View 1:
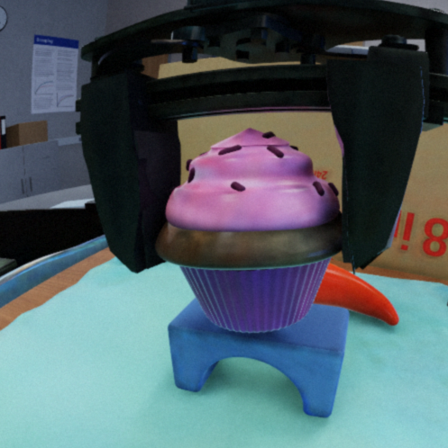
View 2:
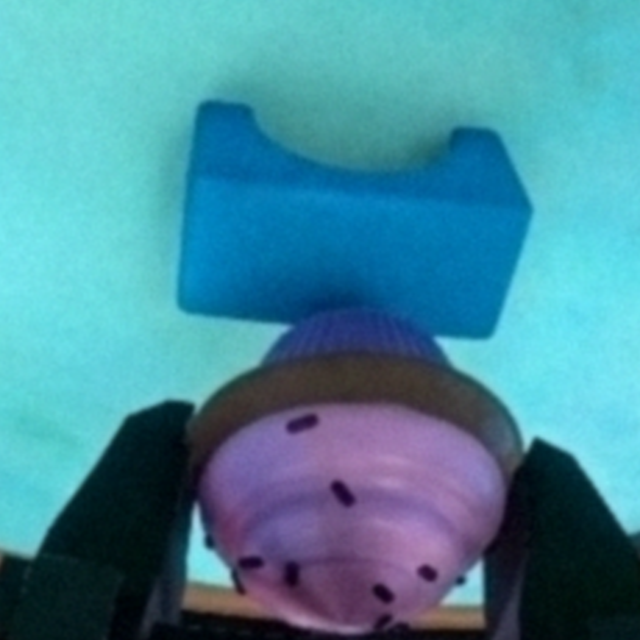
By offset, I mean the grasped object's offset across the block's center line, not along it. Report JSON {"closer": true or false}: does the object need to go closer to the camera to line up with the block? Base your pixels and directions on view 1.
{"closer": false}
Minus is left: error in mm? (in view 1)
-2 mm
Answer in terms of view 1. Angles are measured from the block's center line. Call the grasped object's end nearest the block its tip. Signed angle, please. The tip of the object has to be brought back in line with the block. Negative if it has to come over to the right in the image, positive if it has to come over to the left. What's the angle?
4°
